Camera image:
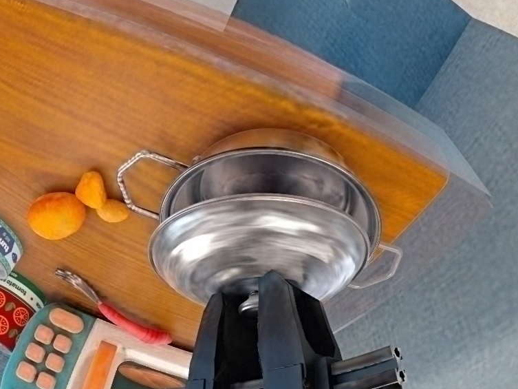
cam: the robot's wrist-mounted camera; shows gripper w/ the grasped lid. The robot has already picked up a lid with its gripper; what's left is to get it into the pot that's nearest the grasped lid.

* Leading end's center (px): (260, 264)
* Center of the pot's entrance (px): (268, 244)
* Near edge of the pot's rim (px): (277, 152)
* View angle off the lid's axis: 60°
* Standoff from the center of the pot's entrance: 8.1 mm
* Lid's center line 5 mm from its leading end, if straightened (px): (259, 273)
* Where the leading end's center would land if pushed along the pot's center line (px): (261, 250)
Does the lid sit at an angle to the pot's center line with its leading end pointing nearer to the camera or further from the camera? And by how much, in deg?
Nearer, 6°
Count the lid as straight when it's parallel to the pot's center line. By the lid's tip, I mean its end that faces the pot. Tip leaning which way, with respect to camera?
Toward the camera.
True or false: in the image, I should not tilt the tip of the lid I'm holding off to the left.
True
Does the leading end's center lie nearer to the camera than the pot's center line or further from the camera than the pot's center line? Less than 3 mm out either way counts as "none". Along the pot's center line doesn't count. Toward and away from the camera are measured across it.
Further
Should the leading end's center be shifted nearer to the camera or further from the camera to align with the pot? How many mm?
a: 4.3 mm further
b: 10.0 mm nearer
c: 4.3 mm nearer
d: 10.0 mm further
c
